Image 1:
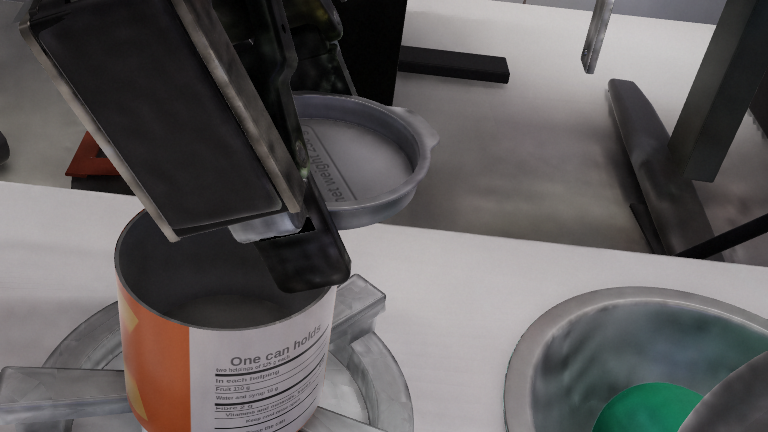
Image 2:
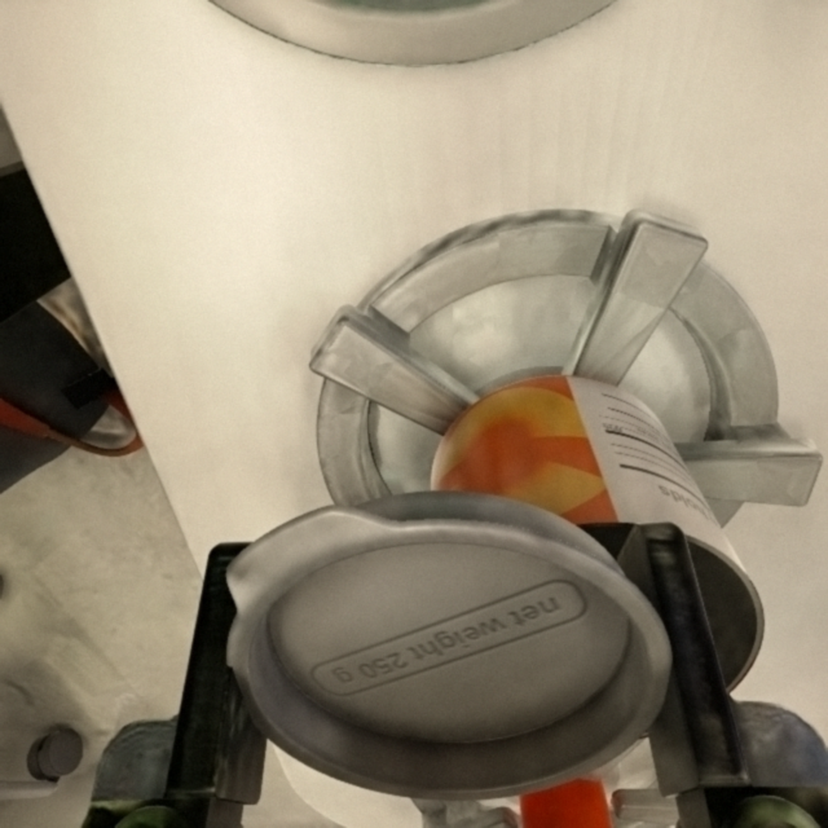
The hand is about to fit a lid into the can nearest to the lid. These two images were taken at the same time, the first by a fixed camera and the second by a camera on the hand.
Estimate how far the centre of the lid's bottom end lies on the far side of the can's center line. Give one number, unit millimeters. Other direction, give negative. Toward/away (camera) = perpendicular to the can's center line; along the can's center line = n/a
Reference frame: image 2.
-24
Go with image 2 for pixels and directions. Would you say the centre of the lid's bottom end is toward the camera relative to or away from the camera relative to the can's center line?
toward
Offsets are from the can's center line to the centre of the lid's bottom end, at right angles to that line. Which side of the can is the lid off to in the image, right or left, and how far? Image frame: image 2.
Left, 25 mm
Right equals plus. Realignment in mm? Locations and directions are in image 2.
25 mm
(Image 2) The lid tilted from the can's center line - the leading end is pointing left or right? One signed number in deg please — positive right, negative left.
1
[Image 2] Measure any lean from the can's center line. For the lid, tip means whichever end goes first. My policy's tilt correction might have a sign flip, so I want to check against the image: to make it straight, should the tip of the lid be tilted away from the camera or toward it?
The tip should be tilted away from the camera.
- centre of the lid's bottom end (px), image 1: [320, 169]
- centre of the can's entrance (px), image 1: [230, 251]
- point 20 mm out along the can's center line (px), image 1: [231, 196]
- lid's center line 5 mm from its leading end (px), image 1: [321, 156]
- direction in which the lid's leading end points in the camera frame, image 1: [-0.10, 0.79, 0.60]
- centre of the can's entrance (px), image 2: [590, 647]
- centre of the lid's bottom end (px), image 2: [445, 635]
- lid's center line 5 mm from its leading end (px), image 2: [445, 661]
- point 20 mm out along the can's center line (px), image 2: [614, 745]
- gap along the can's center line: 14 mm
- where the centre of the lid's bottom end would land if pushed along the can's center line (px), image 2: [445, 570]
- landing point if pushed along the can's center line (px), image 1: [316, 206]
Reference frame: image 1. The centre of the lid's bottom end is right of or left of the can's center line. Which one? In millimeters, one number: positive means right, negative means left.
25
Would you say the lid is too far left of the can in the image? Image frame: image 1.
No
